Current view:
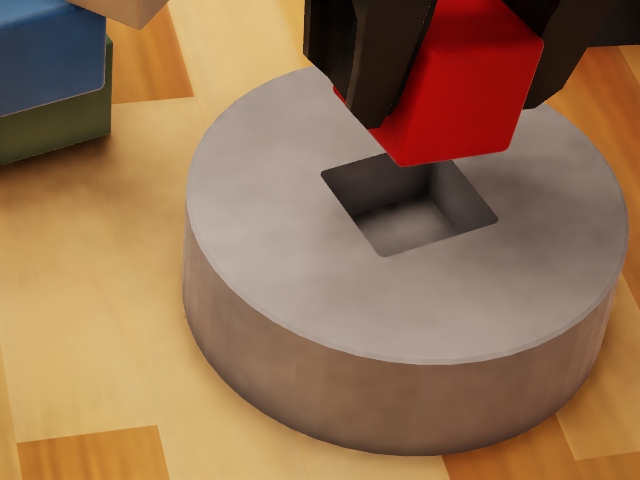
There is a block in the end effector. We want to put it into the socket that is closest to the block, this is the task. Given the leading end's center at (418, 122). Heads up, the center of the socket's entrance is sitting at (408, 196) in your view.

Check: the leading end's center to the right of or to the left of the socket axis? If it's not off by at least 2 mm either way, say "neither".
neither
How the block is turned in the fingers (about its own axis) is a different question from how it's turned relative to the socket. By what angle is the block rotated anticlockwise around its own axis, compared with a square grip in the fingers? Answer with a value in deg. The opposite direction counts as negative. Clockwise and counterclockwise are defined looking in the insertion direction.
3
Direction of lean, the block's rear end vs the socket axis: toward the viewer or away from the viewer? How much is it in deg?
8° away
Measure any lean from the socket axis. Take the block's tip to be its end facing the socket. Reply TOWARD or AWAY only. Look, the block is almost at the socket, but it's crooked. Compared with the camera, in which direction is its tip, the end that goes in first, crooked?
TOWARD
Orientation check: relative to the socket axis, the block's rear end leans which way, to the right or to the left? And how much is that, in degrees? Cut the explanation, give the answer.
7° right
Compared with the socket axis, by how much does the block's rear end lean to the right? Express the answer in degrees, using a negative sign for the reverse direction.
7
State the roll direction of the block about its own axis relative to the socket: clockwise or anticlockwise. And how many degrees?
2° anticlockwise
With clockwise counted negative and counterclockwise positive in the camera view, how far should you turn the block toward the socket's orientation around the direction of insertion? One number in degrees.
-2°
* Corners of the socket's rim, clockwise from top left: (317, 172), (434, 138), (501, 221), (380, 258)
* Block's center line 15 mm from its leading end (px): (436, 65)
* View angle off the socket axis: 47°
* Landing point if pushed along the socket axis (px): (407, 195)
